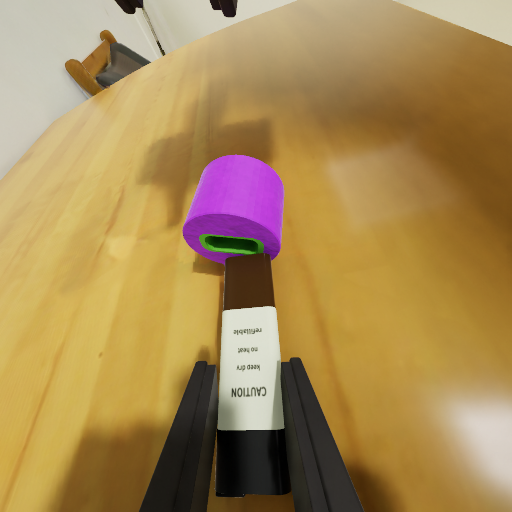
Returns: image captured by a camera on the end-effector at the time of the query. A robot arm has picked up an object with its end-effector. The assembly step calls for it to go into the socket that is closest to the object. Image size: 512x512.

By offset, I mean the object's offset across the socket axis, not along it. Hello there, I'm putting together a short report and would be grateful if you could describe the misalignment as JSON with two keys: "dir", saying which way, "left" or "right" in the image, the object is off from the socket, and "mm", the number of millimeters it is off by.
{"dir": "right", "mm": 10}
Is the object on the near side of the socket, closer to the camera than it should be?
No
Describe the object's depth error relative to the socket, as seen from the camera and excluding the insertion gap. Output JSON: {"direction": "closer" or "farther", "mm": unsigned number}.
{"direction": "farther", "mm": 6}
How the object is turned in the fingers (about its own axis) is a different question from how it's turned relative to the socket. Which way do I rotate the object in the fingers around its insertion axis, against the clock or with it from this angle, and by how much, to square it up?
With the clock, 12°
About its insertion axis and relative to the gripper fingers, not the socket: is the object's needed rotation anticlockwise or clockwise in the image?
clockwise
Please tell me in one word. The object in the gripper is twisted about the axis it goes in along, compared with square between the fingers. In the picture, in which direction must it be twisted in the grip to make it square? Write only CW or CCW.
CW
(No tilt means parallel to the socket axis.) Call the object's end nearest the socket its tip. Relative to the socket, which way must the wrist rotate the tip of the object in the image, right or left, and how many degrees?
Right, 9 degrees
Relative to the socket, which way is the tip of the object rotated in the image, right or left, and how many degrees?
Left, 9 degrees
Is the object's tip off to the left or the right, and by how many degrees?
The left, 9°
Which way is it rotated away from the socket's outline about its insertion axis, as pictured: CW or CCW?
CCW
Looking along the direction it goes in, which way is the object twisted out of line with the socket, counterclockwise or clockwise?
It's twisted 10° counterclockwise out of line.
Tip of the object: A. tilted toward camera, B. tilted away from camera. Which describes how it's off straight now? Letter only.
B
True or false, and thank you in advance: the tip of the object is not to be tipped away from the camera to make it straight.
True
